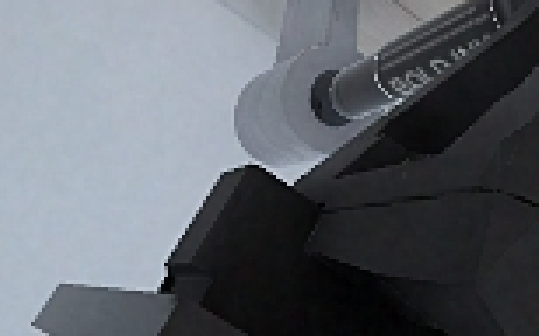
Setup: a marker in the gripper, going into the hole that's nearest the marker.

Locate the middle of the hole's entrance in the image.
(335, 97)

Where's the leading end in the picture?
(347, 95)

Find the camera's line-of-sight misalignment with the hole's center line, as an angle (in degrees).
23

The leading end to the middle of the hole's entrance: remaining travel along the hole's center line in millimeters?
Can't tell exactly from this far: about 0 to 23 mm. A closer look would help.

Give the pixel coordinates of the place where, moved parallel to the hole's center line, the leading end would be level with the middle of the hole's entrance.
(327, 102)

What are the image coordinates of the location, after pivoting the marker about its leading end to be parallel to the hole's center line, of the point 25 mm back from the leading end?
(381, 82)

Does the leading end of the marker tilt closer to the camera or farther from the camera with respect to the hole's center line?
closer

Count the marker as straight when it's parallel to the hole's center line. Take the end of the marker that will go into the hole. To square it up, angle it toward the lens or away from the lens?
Away from the lens

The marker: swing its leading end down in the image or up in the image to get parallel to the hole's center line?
up

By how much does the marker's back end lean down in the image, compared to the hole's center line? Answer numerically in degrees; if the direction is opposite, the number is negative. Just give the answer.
-3

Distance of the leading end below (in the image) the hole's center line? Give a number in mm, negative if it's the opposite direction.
0.4

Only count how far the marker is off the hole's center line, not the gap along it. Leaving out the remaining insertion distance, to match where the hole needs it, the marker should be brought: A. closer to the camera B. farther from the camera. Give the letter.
B
